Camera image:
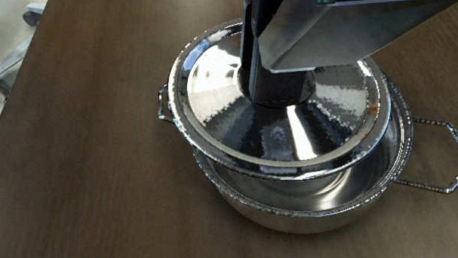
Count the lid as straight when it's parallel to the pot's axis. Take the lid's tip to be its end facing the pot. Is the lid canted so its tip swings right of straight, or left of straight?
Left

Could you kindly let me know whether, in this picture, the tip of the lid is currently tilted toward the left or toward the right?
The tip is tilted toward the left.

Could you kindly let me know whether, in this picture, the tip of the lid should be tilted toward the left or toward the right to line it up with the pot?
The tip should be tilted toward the right.

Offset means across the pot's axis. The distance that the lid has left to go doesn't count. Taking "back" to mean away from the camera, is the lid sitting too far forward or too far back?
too far back

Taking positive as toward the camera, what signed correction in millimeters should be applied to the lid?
+6 mm

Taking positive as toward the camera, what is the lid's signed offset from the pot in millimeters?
-6 mm

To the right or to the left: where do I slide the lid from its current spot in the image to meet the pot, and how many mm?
To the right, 8 mm

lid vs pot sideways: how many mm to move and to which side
8 mm, right

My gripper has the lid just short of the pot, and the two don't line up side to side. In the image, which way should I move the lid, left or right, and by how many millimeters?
Right, 8 mm
